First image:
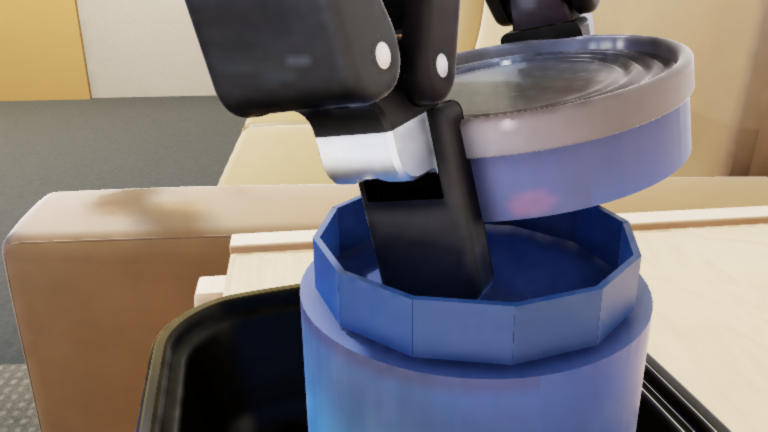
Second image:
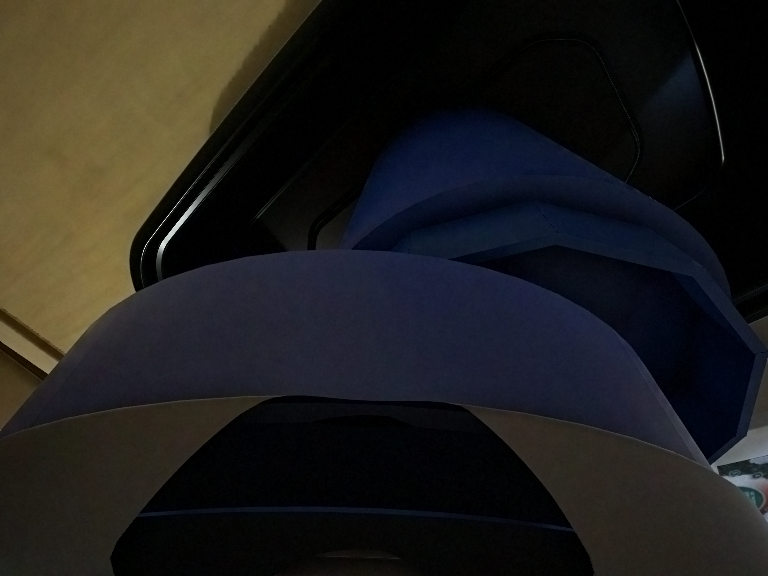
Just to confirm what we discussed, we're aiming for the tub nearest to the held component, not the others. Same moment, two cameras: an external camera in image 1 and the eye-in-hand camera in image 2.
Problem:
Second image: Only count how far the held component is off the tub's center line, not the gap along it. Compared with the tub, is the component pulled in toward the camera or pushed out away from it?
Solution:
Pulled in
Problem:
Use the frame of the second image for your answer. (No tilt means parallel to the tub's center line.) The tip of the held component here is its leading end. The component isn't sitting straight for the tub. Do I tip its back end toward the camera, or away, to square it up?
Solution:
Toward
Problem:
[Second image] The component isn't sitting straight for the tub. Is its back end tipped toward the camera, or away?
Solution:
Away
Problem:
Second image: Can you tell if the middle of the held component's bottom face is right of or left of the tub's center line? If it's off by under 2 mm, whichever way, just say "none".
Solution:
Left
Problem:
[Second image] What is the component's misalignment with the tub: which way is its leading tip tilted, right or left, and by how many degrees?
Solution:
Left, 2 degrees
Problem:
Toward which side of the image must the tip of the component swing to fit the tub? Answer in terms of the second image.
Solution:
Right
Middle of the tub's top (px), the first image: [474, 228]
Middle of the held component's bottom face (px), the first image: [517, 158]
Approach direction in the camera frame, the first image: [0.01, 0.93, 0.38]
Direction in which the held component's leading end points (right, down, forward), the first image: [0.18, 0.92, 0.36]
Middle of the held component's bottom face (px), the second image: [362, 465]
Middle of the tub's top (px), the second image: [517, 429]
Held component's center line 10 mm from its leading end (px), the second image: [358, 551]
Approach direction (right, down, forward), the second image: [0.08, -0.52, 0.85]
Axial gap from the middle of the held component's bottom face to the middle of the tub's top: 9 mm
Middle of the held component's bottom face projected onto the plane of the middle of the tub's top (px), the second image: [369, 414]
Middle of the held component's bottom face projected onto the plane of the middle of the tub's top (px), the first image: [515, 194]
